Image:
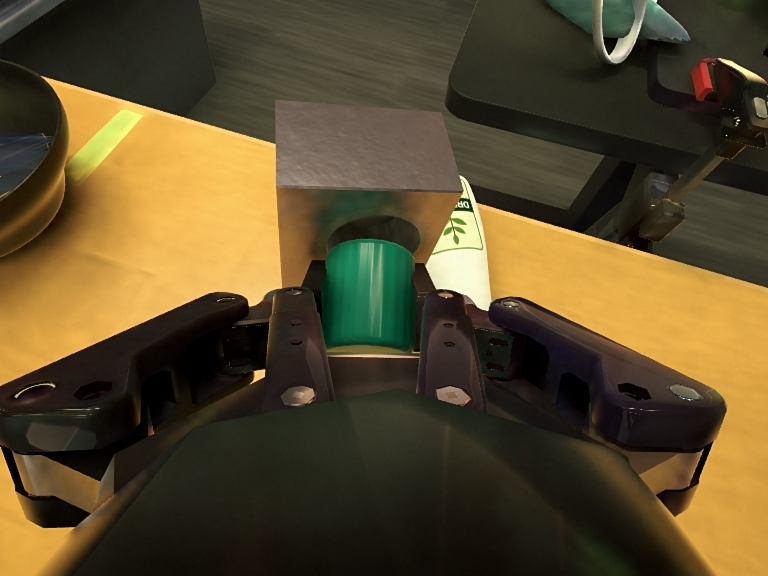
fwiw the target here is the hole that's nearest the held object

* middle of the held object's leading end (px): (370,258)
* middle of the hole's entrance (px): (373,245)
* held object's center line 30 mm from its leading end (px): (367,332)
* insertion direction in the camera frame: [-0.13, -0.87, 0.47]
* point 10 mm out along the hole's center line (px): (376,267)
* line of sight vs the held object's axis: 64°
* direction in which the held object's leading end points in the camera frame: [0.03, -0.92, 0.38]
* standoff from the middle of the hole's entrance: 5.2 mm
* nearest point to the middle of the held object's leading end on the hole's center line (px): (375,256)
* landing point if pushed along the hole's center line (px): (369,247)
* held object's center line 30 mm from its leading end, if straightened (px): (380,329)
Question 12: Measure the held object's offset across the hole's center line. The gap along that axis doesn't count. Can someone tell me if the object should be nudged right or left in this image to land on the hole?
It should be nudged right.
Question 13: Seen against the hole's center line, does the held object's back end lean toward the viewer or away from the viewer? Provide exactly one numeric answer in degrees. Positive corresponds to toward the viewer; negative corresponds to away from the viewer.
-5
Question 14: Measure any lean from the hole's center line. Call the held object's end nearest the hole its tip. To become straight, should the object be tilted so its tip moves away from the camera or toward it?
It should be tilted so its tip moves away from the camera.
